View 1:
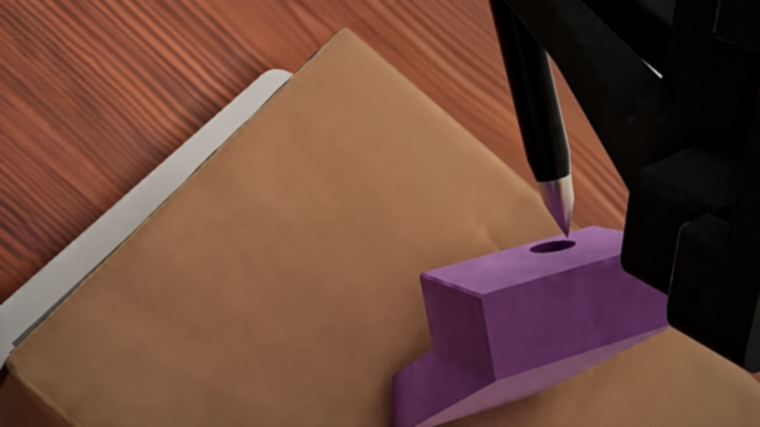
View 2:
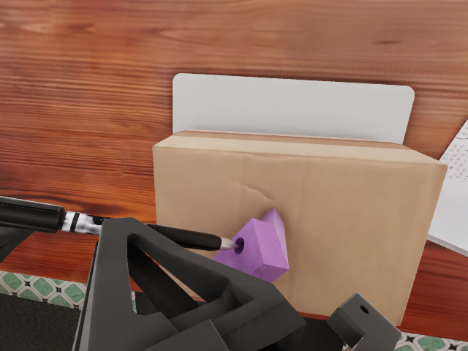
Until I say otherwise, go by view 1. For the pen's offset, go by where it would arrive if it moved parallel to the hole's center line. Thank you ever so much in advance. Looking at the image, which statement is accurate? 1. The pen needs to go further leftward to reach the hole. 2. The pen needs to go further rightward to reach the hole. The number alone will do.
1

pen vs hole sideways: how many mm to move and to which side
4 mm, left

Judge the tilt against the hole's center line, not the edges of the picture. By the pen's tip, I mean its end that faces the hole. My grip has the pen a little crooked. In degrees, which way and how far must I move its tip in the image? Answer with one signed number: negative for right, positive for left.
4°

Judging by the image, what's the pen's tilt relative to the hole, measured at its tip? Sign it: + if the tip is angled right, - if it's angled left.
4°

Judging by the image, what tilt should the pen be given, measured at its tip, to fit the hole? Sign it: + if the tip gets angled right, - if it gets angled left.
-4°

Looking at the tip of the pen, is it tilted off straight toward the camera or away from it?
Away

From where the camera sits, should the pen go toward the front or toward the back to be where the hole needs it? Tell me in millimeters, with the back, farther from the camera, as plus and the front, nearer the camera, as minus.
+1 mm

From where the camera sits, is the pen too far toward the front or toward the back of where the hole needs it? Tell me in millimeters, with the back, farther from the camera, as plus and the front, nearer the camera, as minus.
-1 mm
